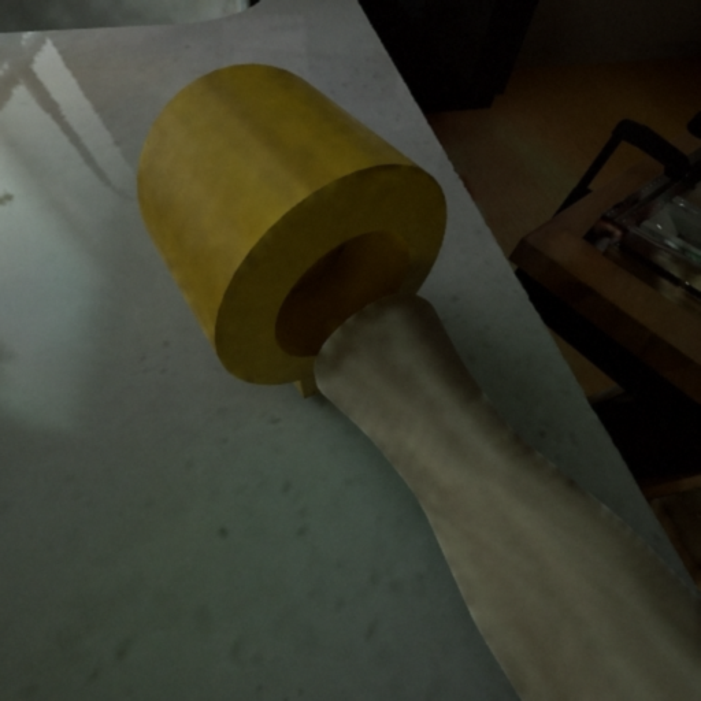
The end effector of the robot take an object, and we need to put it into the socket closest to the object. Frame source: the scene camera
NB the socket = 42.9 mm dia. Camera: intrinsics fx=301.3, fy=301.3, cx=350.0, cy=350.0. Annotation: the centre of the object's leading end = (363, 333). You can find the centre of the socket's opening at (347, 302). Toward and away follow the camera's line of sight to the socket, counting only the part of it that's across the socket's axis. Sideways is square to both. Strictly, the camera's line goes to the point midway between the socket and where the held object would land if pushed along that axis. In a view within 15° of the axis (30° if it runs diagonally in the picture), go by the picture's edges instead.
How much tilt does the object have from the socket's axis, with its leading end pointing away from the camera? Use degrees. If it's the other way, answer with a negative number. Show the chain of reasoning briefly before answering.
If it were straight, the object would be seen about 67° from end-on
It's seen about 70° from end-on
Its tail end leans 70 - 67 = 3° away from the camera, so its leading end points towards the camera
Final answer: -3

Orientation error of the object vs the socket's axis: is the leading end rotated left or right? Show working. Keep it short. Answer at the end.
Leading end at (363, 333)
50 mm back along its center line: (488, 495)
If it were straight, that would be at (497, 492)
The difference has a component of 9.4 px left
At about 4.42 px/mm, that's 9.4 / 4.42 = 2.1 mm
Its tail end leans asin(2.1 / 50) = 2° that way, so its leading end points right
Final answer: Right

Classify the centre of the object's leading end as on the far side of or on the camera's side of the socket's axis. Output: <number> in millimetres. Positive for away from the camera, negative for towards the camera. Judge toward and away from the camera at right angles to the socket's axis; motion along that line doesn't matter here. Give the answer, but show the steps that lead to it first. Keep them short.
Leading end at (363, 333), socket at (347, 302)
Gap along the axis ≈ 7.1 mm
Pushed straight in, it lands at (349, 316)
Its miss has a component of 12.1 px away from the camera
Scale that way ≈ 1.67 px/mm
Offset = 12.1 / 1.67 = 7.2 mm
Final answer: +7.2
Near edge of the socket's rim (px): (314, 262)
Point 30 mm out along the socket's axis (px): (421, 388)
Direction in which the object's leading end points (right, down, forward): [-0.56, -0.76, 0.32]
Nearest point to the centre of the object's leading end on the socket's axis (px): (362, 320)
